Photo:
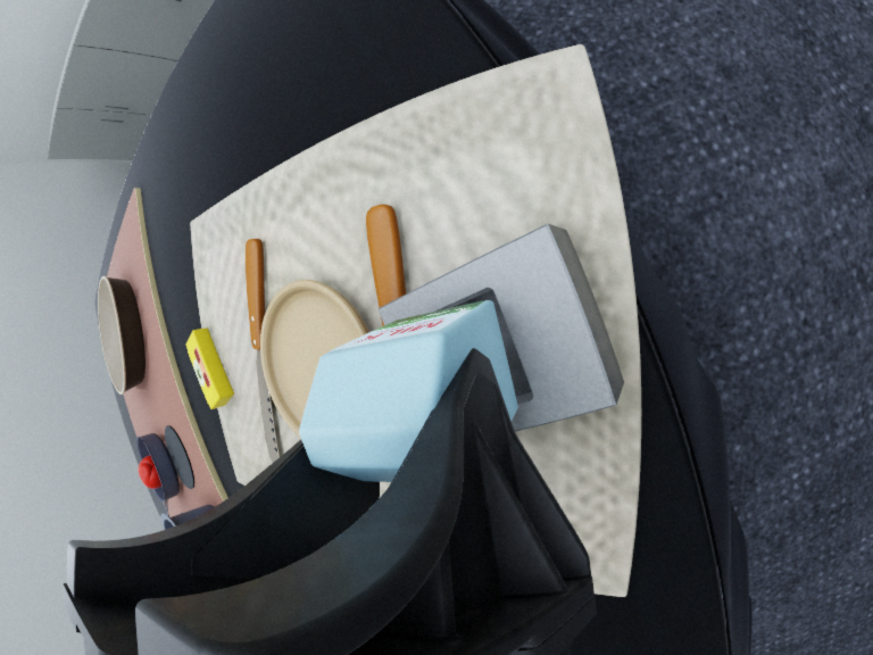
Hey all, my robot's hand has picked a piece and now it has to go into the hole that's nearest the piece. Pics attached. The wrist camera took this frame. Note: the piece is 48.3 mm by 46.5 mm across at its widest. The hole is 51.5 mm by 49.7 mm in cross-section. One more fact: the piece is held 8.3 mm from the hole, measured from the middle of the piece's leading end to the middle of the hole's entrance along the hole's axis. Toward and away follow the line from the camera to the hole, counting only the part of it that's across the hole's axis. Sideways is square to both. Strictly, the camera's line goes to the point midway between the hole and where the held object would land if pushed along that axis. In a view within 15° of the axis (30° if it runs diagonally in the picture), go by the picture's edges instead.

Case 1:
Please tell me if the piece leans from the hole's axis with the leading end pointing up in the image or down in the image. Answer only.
up
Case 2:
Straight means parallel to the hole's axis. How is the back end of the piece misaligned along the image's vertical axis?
Tilted down
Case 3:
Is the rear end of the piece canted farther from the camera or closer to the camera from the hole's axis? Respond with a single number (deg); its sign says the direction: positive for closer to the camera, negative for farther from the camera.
6
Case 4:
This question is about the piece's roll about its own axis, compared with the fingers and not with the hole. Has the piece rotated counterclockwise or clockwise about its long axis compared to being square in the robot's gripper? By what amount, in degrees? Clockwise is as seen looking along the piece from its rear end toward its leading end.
10° clockwise
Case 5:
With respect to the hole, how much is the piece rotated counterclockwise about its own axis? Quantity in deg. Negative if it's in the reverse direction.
-10
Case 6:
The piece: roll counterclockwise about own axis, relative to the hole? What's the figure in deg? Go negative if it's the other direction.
-10
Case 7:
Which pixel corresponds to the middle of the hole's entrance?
(465, 359)
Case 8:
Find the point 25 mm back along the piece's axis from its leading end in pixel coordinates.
(433, 384)
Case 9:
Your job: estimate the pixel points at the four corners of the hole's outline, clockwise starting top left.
(404, 324), (491, 285), (535, 399), (442, 423)
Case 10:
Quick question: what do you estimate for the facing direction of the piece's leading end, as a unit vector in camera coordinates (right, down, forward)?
[0.38, -0.23, 0.89]
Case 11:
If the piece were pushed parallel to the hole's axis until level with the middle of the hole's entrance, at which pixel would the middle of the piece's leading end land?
(465, 359)
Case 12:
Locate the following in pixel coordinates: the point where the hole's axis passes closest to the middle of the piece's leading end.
(456, 364)
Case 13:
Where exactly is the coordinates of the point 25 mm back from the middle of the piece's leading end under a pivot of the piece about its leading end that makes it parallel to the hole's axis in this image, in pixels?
(423, 378)
